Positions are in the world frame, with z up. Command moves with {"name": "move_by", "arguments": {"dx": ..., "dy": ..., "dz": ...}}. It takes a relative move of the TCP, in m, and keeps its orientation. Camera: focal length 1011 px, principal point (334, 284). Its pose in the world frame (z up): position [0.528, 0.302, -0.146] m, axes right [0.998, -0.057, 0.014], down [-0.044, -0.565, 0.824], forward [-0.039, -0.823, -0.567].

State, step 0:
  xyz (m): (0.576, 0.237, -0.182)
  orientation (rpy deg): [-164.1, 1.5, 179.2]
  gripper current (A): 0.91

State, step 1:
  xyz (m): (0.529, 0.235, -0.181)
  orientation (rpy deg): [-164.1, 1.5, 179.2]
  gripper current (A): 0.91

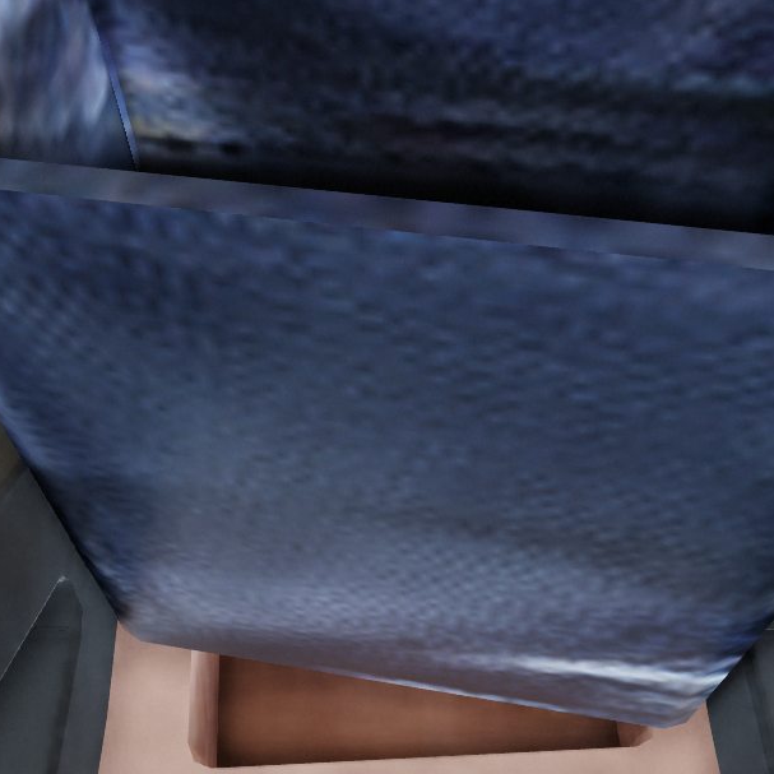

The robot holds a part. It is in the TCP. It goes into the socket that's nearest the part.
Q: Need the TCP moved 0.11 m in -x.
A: {"name": "move_by", "arguments": {"dx": -0.110, "dy": 0.000, "dz": 0.000}}
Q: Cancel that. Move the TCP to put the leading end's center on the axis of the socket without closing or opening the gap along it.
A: {"name": "move_by", "arguments": {"dx": 0.000, "dy": 0.000, "dz": 0.000}}
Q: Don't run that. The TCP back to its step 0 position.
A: {"name": "move_by", "arguments": {"dx": 0.047, "dy": 0.002, "dz": -0.001}}
